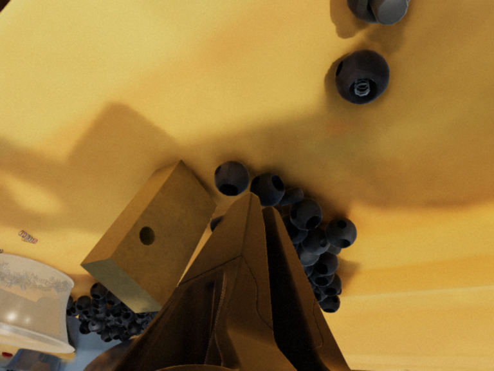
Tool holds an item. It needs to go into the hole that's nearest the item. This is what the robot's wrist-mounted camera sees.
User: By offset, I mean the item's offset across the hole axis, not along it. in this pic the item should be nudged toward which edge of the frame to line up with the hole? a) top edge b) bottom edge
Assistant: a

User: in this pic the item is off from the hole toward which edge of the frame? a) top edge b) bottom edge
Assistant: b

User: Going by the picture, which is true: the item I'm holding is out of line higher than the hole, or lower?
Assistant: lower

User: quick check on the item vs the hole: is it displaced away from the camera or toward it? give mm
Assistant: away from the camera, 4 mm
